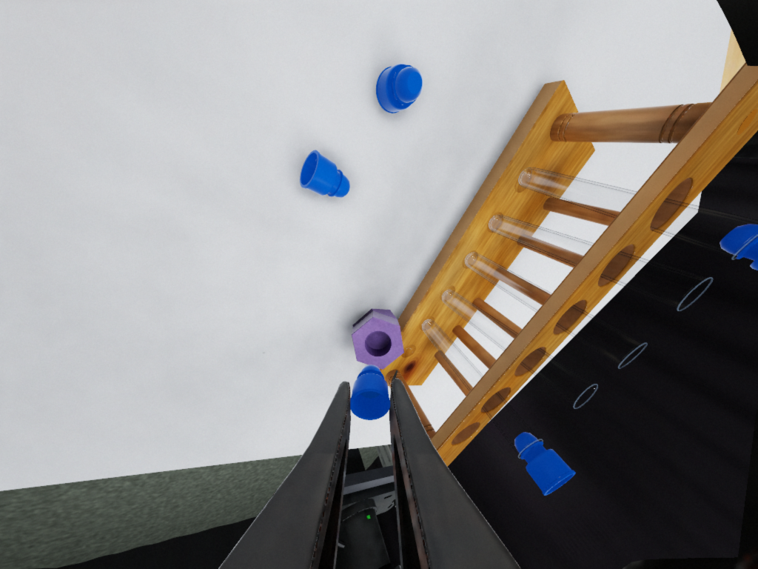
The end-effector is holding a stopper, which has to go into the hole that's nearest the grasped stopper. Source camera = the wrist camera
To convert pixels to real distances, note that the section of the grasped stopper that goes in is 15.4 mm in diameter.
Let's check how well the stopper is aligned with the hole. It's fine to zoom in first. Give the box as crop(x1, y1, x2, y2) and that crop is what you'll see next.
crop(310, 290, 430, 410)
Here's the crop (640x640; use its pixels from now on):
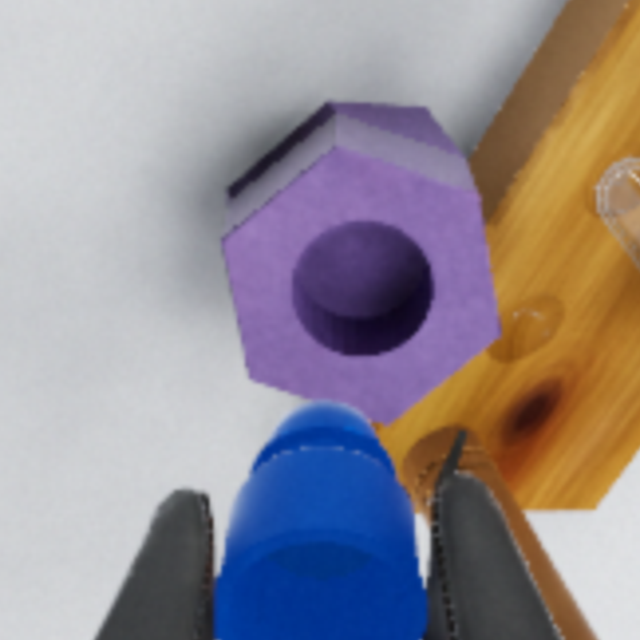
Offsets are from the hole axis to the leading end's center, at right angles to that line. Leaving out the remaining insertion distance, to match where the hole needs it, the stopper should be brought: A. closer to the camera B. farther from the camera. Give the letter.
B
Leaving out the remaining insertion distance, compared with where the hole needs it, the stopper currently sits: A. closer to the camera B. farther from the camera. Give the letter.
A
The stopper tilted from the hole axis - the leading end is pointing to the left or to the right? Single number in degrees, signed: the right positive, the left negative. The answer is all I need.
1
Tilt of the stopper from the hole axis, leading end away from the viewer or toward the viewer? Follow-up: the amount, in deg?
12 deg toward
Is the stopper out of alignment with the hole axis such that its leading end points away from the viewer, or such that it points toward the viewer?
toward
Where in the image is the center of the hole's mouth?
[362, 289]
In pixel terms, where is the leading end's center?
[324, 433]
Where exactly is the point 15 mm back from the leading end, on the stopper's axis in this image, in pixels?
[320, 563]
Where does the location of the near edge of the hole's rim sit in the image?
[361, 220]
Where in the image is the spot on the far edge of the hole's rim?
[363, 357]
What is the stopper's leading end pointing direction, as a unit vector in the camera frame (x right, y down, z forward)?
[-0.02, -0.33, 0.94]
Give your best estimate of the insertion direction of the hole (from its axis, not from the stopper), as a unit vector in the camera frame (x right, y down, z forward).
[-0.03, -0.13, 0.99]
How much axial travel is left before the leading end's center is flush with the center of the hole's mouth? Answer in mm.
41 mm
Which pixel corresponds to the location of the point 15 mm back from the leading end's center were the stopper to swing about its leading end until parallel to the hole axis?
[322, 529]
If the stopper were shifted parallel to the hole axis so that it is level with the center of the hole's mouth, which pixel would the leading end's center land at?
[327, 267]
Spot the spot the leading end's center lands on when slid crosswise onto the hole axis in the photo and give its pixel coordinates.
[372, 463]
